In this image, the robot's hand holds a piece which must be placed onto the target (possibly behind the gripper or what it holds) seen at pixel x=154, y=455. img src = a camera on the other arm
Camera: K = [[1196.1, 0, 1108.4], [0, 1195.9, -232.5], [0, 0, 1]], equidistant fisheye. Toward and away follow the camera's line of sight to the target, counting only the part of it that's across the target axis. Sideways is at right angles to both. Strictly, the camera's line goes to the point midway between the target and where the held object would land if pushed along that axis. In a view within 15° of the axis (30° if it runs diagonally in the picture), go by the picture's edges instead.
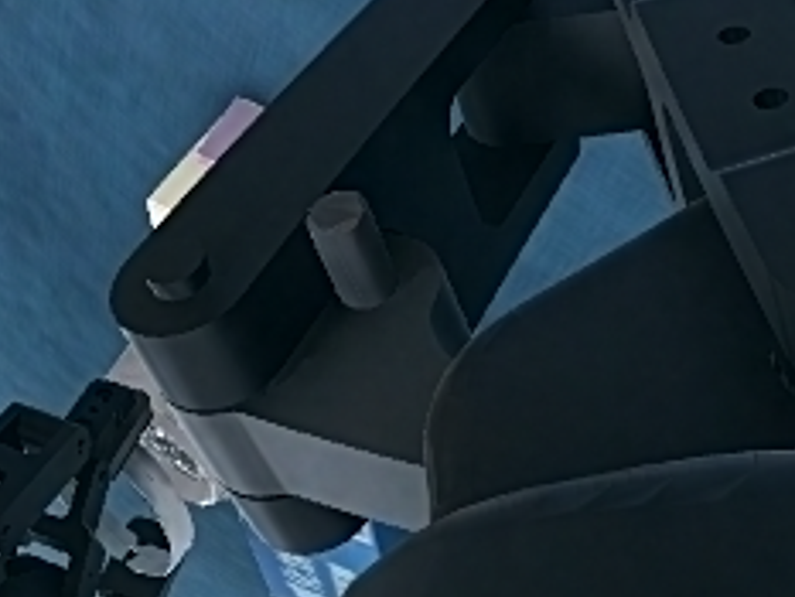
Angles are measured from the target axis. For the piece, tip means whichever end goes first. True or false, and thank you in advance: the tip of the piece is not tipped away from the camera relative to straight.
False
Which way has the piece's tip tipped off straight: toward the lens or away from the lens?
Away from the lens, by 9°.
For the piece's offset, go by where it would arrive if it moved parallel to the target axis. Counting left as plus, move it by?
-3 mm
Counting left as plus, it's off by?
3 mm
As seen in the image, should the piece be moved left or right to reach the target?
Right
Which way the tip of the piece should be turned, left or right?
It should be turned to the left.
